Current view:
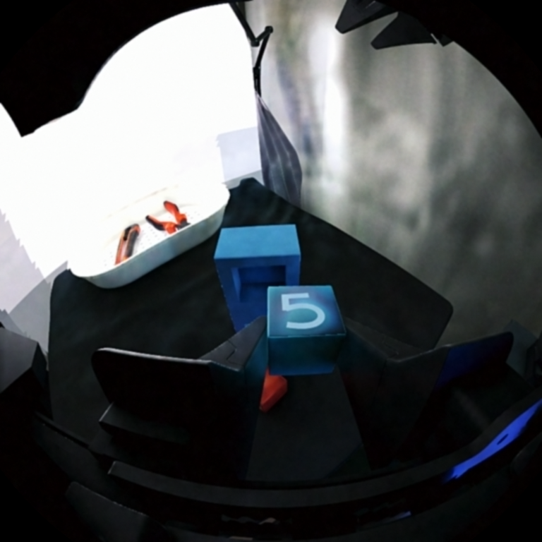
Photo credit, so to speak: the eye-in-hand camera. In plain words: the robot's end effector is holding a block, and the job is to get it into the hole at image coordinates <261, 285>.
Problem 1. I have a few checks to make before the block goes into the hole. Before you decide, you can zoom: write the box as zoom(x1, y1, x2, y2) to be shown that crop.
zoom(180, 140, 400, 360)
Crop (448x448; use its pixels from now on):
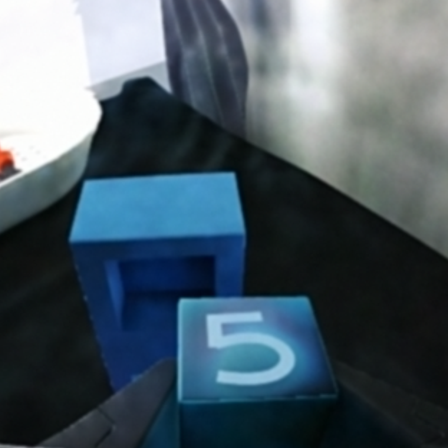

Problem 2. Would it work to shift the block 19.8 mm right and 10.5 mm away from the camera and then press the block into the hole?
Not yet. That move goes the wrong way. Tilt the block's tail end 8° away from the camera, pivoting on its leading end. Turn it 2° counterclockwise, as seen from its tail end. Move the block 19.8 mm left and 10.5 mm away from the camera. Then slide it straight in.

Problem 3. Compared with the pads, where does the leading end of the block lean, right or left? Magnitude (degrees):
1° left

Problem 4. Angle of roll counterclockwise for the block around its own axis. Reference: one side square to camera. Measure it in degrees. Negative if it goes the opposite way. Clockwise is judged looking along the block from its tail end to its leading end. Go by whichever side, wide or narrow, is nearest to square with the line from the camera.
-10
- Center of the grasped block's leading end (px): [240, 343]
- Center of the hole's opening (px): [165, 296]
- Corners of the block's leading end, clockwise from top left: [178, 297], [308, 295], [290, 380], [180, 383]
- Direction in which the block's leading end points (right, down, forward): [-0.01, -0.58, 0.82]
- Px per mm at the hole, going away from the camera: 2.3
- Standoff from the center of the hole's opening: 26.7 mm
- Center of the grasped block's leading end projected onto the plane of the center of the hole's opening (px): [231, 268]
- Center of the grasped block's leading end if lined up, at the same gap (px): [163, 370]
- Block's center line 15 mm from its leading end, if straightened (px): [246, 395]
